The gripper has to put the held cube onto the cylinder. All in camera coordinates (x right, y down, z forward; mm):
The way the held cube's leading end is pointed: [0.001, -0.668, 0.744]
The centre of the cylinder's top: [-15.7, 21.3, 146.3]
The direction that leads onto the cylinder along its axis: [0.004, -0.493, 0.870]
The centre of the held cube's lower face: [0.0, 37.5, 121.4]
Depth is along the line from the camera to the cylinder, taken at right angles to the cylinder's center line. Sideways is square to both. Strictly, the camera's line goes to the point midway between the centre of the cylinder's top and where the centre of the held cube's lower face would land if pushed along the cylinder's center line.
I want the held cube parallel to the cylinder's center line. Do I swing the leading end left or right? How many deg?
right, 1°
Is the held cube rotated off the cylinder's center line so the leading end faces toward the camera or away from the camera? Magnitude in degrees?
toward, 12°
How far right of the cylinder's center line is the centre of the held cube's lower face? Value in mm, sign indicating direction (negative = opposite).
15.8
